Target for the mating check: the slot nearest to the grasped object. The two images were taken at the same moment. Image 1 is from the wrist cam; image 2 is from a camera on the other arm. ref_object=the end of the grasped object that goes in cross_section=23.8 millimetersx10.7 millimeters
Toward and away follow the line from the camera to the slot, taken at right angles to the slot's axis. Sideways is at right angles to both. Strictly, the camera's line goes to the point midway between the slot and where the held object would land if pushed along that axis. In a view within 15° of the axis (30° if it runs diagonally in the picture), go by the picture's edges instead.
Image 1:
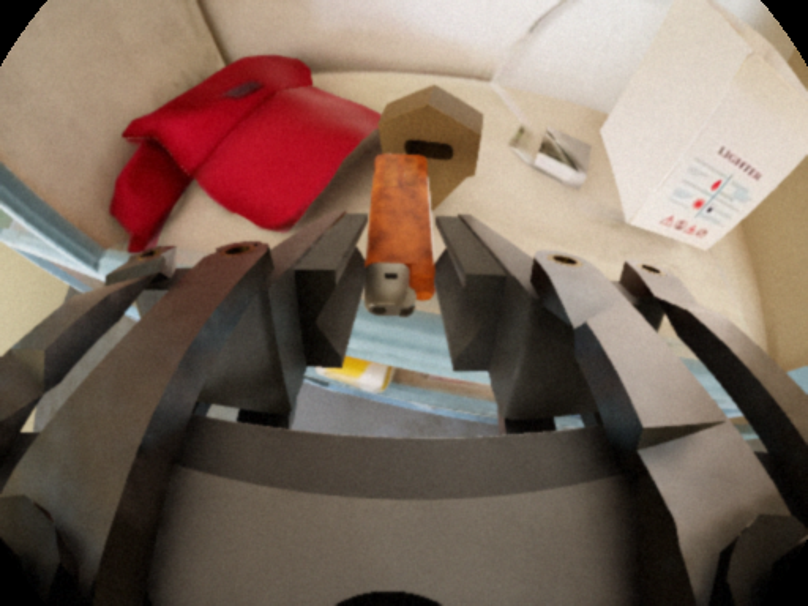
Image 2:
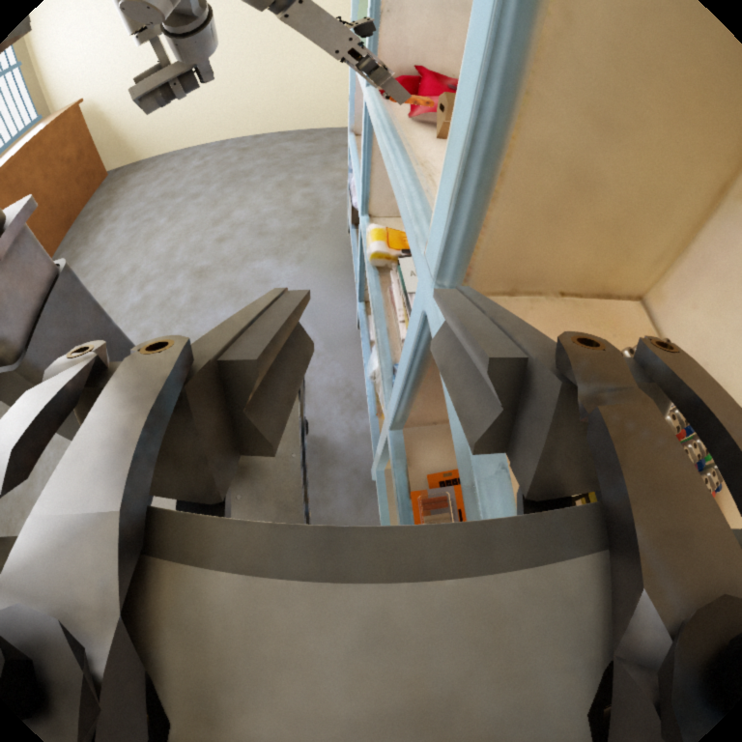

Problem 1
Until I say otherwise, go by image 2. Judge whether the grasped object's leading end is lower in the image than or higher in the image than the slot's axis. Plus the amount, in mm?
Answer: higher, 7 mm
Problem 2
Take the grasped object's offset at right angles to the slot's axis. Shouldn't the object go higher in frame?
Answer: No
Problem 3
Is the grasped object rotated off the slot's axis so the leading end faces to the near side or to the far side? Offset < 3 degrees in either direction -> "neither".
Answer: far side
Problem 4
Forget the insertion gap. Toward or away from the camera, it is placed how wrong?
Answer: Too far away from the camera
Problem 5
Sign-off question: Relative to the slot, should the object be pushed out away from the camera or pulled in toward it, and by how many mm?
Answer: In toward the camera, 9 mm
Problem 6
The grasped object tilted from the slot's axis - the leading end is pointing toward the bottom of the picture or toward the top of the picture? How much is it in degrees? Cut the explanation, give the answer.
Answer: down, 3.5 degrees
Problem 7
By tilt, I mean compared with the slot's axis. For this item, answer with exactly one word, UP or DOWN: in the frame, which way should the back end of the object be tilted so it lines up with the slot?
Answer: DOWN
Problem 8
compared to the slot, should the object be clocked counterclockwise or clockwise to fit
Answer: counterclockwise
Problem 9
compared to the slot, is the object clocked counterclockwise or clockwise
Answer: clockwise
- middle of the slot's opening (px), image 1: (428, 150)
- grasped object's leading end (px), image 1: (400, 162)
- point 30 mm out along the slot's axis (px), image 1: (417, 193)
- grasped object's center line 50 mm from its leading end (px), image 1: (400, 244)
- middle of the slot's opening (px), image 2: (441, 107)
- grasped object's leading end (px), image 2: (430, 102)
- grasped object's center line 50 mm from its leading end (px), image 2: (401, 98)
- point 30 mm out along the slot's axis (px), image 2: (423, 105)
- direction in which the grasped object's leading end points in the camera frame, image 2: [0.93, -0.20, 0.30]
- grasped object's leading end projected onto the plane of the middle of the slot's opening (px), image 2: (440, 103)
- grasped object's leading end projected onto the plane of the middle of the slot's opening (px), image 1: (407, 141)
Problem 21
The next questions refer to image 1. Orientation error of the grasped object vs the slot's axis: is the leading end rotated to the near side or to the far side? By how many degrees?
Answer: far side, 10.5 degrees
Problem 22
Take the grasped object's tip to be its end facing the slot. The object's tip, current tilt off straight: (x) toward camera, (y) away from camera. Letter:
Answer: y
